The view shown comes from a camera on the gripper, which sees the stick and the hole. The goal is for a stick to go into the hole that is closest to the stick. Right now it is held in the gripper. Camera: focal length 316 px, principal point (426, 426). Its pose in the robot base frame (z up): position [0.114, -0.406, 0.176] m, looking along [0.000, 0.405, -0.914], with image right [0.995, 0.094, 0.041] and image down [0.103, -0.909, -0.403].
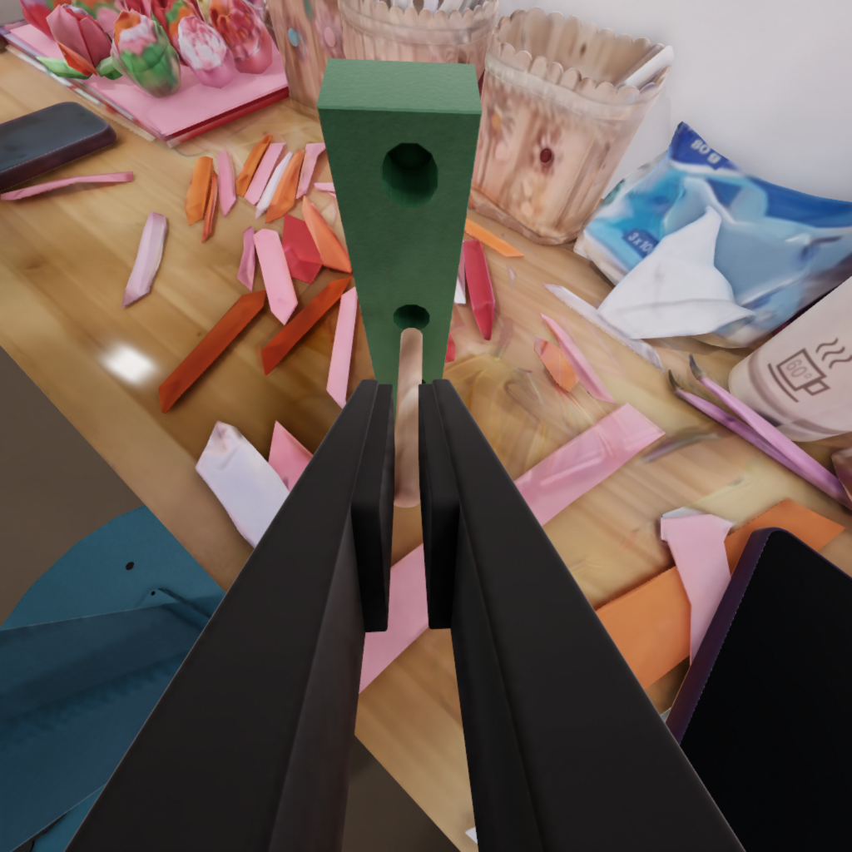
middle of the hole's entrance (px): (411, 318)
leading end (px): (411, 334)
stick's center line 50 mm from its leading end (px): (406, 483)
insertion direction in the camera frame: [-0.01, -0.92, 0.40]
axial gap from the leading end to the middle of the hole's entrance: 12 mm
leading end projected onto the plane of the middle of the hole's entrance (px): (412, 306)
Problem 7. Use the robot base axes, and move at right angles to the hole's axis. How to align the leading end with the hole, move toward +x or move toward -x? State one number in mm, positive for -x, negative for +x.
0
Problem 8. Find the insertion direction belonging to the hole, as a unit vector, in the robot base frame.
[-0.11, 0.99, 0.00]
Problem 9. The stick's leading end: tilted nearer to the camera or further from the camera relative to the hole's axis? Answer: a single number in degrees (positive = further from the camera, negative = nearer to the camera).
8
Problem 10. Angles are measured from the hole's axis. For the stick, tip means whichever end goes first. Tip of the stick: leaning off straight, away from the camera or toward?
Away
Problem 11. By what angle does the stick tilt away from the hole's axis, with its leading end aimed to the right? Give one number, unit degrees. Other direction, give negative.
1
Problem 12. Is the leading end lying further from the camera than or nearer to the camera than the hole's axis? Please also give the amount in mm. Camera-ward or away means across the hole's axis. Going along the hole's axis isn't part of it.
nearer, 5 mm
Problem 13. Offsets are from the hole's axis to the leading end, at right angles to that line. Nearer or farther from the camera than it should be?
nearer
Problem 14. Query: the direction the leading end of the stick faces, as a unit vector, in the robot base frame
[-0.08, 0.99, -0.14]
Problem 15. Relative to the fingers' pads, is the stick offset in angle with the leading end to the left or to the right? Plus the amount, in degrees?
right, 3 deg
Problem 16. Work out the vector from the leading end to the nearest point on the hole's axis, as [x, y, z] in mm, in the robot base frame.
[-0.2, 0.0, -5.5]
